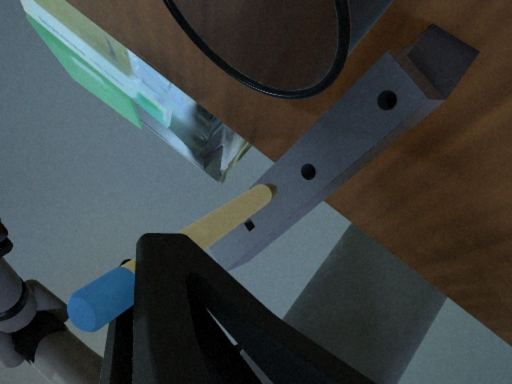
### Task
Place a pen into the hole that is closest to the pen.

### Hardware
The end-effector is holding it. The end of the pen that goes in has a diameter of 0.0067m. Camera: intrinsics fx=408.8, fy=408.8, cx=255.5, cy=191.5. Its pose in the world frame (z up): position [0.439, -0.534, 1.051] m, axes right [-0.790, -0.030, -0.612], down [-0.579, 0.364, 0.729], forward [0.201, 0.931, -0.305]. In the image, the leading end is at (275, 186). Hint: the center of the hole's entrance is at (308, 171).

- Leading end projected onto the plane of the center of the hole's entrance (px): (307, 178)
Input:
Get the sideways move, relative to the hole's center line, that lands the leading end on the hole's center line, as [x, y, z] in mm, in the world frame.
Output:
[1.6, -2.2, -2.5]
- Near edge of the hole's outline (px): (315, 170)
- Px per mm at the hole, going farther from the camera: 1.7
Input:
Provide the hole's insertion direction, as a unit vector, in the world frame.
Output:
[-0.24, 0.64, -0.73]
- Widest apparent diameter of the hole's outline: 17 px
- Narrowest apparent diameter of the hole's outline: 14 px
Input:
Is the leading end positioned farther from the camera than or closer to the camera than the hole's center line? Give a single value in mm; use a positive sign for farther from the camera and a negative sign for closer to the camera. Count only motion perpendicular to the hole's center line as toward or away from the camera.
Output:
+1.5
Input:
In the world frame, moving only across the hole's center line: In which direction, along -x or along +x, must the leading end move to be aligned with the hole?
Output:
+x
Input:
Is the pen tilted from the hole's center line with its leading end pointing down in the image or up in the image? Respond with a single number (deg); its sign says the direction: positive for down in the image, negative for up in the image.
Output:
-8
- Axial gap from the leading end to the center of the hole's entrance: 28.1 mm
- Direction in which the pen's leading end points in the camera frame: [0.40, -0.25, 0.88]
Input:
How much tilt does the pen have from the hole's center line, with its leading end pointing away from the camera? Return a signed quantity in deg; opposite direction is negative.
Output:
+13
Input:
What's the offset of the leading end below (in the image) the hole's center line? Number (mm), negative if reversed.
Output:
+3.4
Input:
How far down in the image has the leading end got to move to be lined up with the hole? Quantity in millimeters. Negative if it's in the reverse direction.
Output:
-3.4
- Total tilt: 15 degrees
